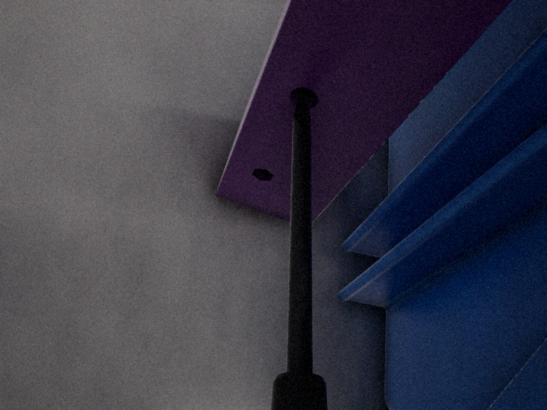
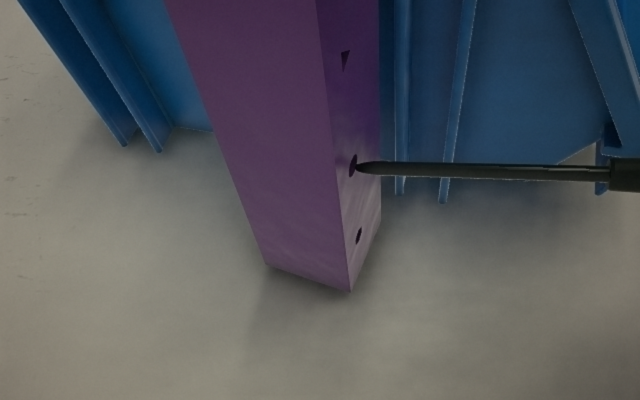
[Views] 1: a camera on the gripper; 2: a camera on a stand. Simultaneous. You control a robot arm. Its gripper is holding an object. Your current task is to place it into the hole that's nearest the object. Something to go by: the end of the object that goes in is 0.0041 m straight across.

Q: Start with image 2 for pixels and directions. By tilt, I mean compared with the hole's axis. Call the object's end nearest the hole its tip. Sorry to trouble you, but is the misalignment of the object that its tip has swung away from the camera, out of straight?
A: Yes
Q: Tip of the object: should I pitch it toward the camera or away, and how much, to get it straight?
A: Toward, 2°
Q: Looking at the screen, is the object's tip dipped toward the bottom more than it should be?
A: Yes
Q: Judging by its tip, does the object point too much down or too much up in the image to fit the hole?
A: down
